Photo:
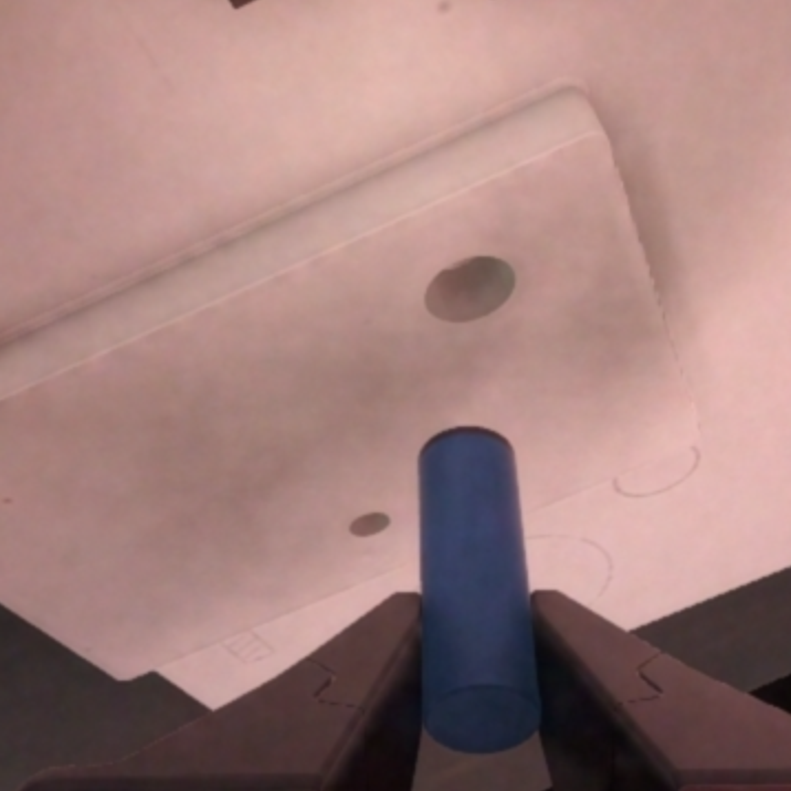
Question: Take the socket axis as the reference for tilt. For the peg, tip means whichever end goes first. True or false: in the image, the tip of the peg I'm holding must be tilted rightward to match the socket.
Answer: False

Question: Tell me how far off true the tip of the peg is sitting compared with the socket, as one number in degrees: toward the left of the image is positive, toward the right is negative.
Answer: -10°

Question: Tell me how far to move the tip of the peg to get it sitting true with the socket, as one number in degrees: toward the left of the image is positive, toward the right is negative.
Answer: 10°

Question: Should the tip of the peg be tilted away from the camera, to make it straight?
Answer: No

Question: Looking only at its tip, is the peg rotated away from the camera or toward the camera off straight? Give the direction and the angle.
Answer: Away from the camera, 13°

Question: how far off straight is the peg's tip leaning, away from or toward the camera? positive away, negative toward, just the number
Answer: +13°

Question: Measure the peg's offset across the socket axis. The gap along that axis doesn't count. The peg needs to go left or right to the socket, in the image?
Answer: Right

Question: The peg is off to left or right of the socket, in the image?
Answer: Left

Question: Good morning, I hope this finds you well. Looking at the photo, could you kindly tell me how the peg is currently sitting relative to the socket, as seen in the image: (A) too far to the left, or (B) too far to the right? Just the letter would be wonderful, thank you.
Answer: A
